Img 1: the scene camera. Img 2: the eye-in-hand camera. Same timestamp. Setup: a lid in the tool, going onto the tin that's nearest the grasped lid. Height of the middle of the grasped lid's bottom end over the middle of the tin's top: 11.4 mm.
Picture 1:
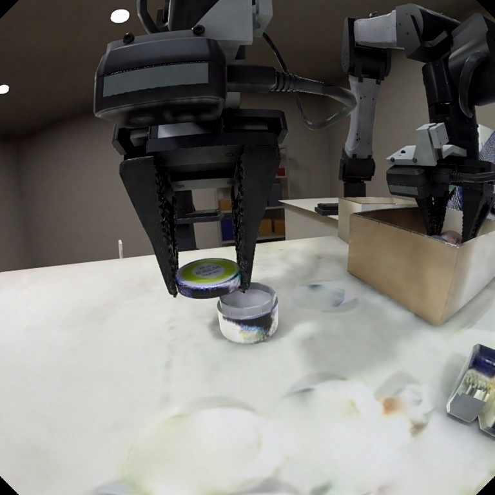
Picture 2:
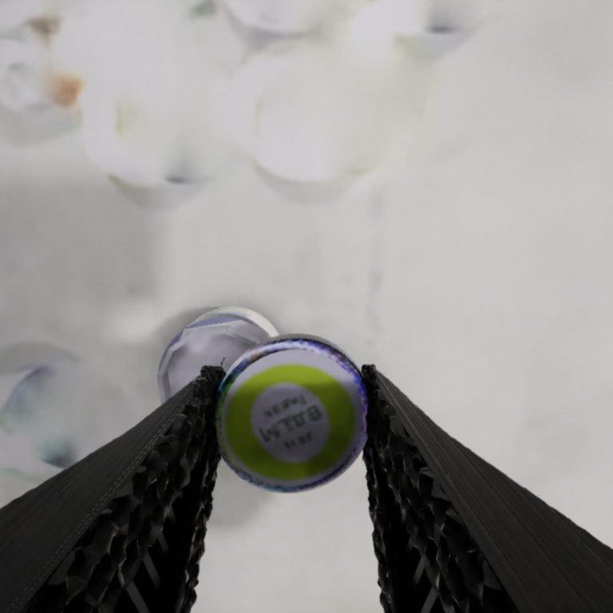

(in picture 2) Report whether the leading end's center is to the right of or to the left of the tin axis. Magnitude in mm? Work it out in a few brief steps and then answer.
Leading end at [292, 408], tin at [217, 386]
Gap along the axis ≈ 11.4 mm
Pushed straight on, it lands at [292, 390]
Its miss has a component of 74.1 px right
Scale that way ≈ 3.35 px/mm
Offset = 74.1 / 3.35 = 22.1 mm
Answer: 22.1 mm right
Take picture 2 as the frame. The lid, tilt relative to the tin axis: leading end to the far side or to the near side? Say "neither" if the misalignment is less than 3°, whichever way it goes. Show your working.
If it were straight, the lid would be seen about 27° from end-on
It's seen about 23° from end-on
Its tail end leans 27 - 23 = 4° to the near side, so its leading end points to the far side
Answer: far side
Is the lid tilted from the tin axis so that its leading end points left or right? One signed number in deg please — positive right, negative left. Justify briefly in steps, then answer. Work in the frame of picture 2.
Leading end at [292, 408]
10 mm back along its center line: [291, 425]
If it were straight, that would be at [292, 428]
The difference has a component of 1.6 px left
At about 4.12 px/mm, that's 1.6 / 4.12 = 0.4 mm
Its tail end leans asin(0.4 / 10) = 2° that way, so its leading end points right
Answer: 2
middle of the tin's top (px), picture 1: [247, 293]
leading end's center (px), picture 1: [208, 280]
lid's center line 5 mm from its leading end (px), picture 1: [208, 273]
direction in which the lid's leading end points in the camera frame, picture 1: [0.03, 0.94, 0.35]
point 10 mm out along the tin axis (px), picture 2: [209, 401]
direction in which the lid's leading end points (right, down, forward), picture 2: [-0.02, -0.12, 0.99]
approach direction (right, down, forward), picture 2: [-0.04, -0.19, 0.98]
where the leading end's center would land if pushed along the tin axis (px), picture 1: [211, 297]
